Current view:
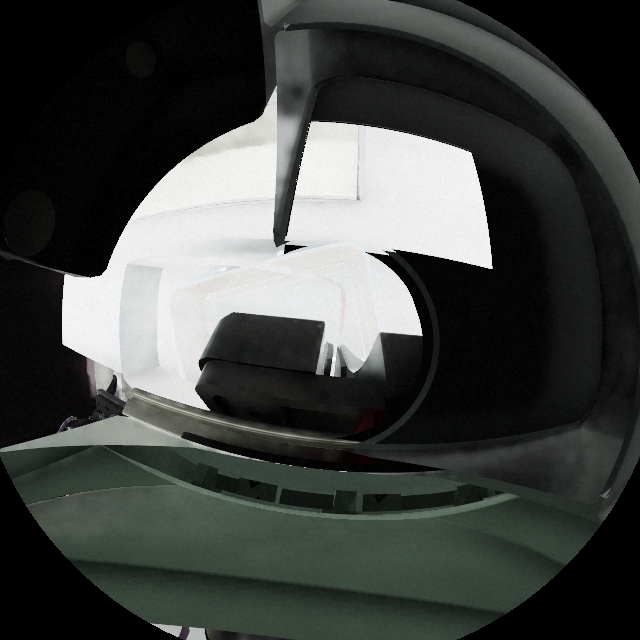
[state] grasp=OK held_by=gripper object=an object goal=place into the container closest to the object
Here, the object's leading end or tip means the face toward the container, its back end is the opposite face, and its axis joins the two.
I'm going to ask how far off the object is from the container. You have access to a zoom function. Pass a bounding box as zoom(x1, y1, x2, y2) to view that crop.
zoom(70, 90, 440, 460)
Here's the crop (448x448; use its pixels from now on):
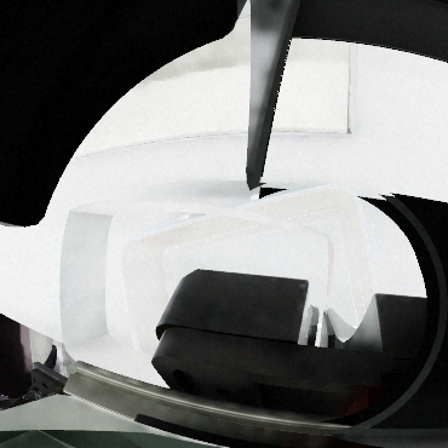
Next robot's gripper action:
Swing the object's back end 2° up in the image, pivoting on its leading end. Roll it 19° counterclockwise, as seen from its back end. Move the object 7.3 mm down in the image and 25.3 mm toward the camera. Then slide it straight in.
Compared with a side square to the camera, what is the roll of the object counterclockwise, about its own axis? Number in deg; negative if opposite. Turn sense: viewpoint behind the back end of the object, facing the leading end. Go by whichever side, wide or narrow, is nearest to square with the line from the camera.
-24
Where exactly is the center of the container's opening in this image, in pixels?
(233, 296)
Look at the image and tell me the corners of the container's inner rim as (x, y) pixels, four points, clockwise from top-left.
(121, 245), (352, 184), (384, 356), (149, 381)
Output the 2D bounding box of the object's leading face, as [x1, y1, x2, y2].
[106, 207, 338, 395]
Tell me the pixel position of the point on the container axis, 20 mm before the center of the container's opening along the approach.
(221, 300)
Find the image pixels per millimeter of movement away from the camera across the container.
1.3
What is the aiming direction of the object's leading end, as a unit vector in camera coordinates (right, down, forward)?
[0.13, -0.09, 0.99]
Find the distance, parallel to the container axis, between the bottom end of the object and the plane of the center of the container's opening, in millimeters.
5.6 mm
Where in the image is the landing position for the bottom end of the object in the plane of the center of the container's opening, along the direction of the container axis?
(199, 294)
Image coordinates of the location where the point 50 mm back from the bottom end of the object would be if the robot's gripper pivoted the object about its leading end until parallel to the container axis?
(153, 303)
